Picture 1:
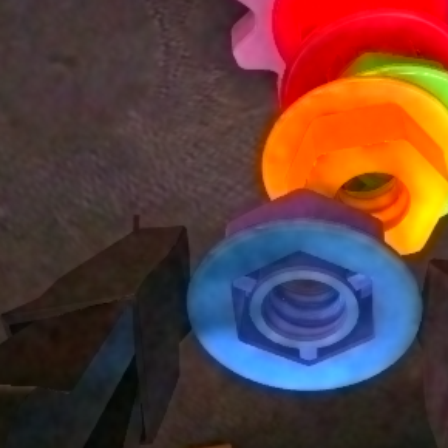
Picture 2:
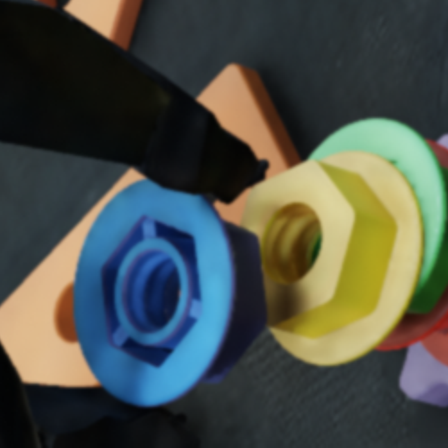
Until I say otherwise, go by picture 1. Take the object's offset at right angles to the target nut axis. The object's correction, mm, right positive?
11.4 mm
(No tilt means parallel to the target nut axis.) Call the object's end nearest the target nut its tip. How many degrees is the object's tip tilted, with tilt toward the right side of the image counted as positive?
6.8°
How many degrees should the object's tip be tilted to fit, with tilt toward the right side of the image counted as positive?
-6.8°
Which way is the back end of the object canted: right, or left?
It's canted left.
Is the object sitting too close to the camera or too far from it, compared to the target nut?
Too close
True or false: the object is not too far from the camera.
True
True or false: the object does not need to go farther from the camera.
False
